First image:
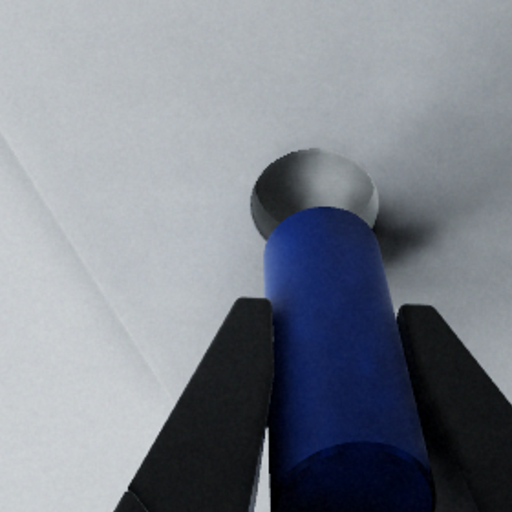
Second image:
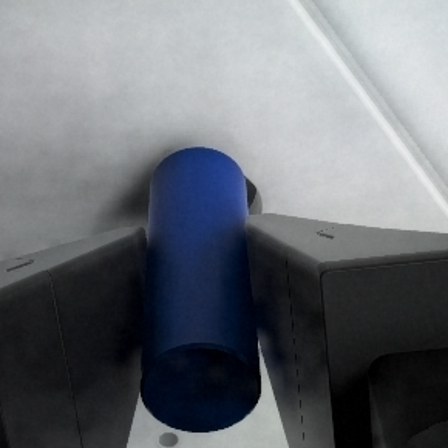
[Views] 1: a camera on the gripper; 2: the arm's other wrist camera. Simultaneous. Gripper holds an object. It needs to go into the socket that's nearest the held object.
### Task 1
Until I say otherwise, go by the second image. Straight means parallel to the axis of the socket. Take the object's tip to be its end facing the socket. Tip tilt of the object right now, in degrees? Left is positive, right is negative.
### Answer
-3°
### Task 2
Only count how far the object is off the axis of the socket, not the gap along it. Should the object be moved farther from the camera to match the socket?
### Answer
Yes
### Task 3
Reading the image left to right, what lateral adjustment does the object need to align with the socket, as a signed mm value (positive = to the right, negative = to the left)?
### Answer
+1.7 mm
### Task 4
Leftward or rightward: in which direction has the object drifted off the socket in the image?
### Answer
Leftward
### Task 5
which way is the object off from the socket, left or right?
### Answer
left
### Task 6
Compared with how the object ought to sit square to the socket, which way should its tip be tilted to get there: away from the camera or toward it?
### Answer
Away from the camera
